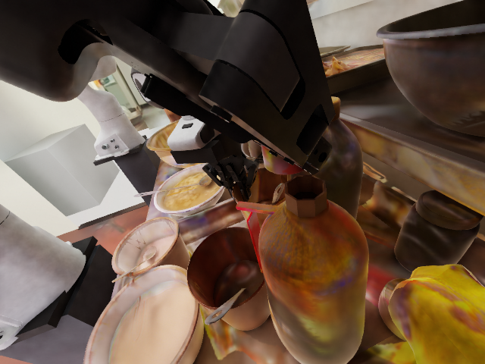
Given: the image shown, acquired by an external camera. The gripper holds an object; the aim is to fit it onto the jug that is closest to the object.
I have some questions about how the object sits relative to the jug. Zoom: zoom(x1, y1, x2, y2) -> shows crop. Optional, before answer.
zoom(210, 90, 340, 220)
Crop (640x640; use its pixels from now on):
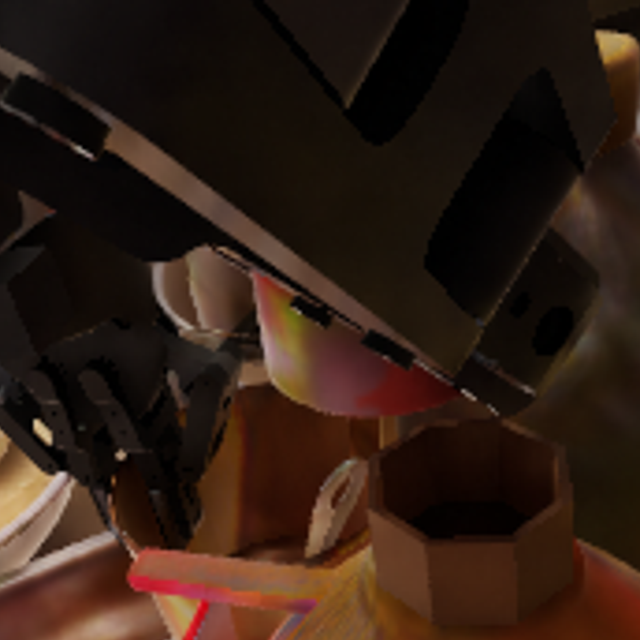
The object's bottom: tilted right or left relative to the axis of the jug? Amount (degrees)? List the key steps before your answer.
Bottom at (382, 354)
10 mm back along its center line: (378, 297)
If it were straight, that would be at (376, 297)
The difference has a component of 2.5 px right
At about 6.93 px/mm, that's 2.5 / 6.93 = 0.4 mm
Its rear end leans asin(0.4 / 10) = 2° that way, so its bottom points left
Answer: left, 2°
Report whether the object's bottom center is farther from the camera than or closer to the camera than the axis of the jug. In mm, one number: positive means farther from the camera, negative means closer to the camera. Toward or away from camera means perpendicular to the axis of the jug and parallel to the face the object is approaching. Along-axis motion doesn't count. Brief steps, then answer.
Bottom at (382, 354), jug at (465, 476)
Gap along the axis ≈ 13.0 mm
Pushed straight on, it lands at (390, 421)
Its miss has a component of 61.2 px farther from the camera
Scale that way ≈ 4.0 px/mm
Offset = 61.2 / 4.0 = 15.3 mm
Answer: 15.3
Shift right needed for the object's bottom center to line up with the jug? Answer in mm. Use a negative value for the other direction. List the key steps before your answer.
Bottom at (382, 354), jug at (465, 476)
Gap along the axis ≈ 13.0 mm
Pushed straight on, it lands at (390, 421)
Its miss has a component of 69.0 px left
Scale that way ≈ 6.7 px/mm
Offset = 69.0 / 6.7 = 10.3 mm
Answer: 10.3
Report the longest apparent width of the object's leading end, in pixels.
238 px
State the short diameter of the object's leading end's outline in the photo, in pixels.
124 px
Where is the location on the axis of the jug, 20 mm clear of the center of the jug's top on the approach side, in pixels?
(458, 362)
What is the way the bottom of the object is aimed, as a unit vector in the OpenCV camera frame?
[0.20, 0.79, 0.58]
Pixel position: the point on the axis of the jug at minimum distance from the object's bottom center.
(460, 404)
